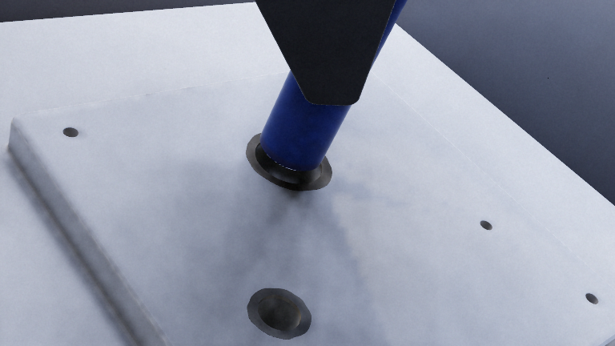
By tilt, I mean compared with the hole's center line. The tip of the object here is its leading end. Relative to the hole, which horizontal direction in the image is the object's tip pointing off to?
Left

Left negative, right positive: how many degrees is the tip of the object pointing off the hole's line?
-4°

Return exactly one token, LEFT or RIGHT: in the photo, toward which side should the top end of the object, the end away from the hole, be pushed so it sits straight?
LEFT
